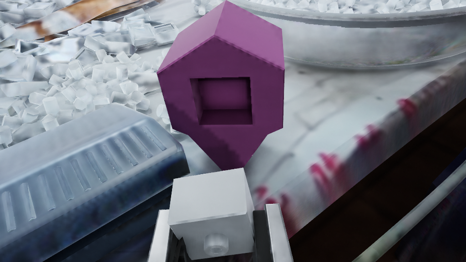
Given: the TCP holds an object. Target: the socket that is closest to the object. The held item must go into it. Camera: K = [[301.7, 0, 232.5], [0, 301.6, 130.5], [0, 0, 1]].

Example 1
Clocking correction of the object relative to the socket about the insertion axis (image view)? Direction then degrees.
CW 6 deg
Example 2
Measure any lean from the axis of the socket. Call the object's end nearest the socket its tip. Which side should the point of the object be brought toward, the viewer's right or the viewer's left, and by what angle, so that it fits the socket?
The viewer's right, 7°
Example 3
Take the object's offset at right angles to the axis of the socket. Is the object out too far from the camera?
Yes
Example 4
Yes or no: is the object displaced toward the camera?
No
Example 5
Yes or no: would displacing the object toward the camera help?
Yes
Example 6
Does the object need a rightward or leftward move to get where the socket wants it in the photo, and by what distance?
Leftward, 3 mm
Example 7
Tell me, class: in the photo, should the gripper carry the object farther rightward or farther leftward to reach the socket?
It should carry it farther leftward.
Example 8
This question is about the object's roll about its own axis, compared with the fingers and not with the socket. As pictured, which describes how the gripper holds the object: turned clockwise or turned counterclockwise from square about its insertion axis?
It's held turned counterclockwise from square.
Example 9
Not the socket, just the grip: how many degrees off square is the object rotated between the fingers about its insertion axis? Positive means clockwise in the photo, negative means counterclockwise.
-10°
